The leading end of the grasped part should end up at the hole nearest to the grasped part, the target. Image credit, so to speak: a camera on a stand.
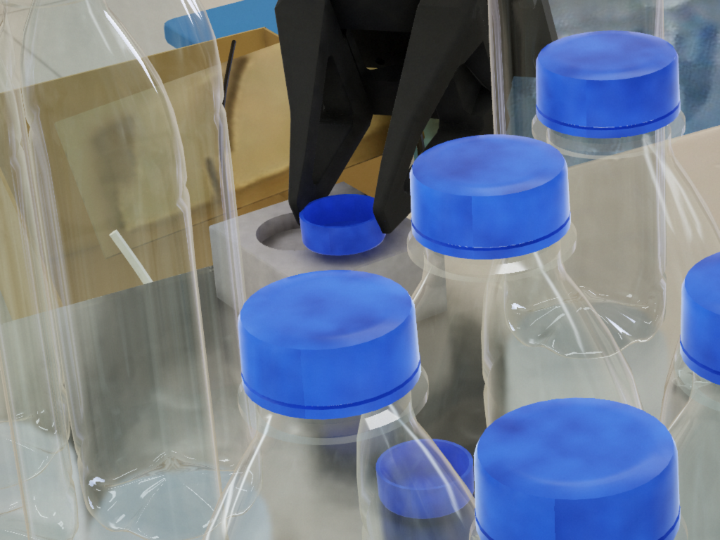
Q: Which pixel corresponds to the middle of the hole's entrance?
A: (300, 230)

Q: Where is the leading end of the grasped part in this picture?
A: (344, 239)

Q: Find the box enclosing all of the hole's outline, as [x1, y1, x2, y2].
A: [256, 211, 346, 250]

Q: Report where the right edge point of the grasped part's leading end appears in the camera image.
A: (386, 235)

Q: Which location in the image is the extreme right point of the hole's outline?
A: (346, 226)

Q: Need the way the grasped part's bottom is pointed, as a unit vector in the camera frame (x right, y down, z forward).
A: [0.08, 0.91, 0.41]

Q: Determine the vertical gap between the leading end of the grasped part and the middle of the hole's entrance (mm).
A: 3.0 mm

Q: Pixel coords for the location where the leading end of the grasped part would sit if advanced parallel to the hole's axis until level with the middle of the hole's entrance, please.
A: (345, 247)

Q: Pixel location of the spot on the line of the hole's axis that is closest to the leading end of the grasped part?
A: (300, 222)

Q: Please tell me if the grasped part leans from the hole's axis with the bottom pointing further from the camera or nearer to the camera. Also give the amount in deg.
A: Nearer, 2°

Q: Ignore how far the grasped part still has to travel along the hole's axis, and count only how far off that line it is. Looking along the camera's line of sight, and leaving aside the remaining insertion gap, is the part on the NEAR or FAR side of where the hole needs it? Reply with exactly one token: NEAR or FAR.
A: NEAR
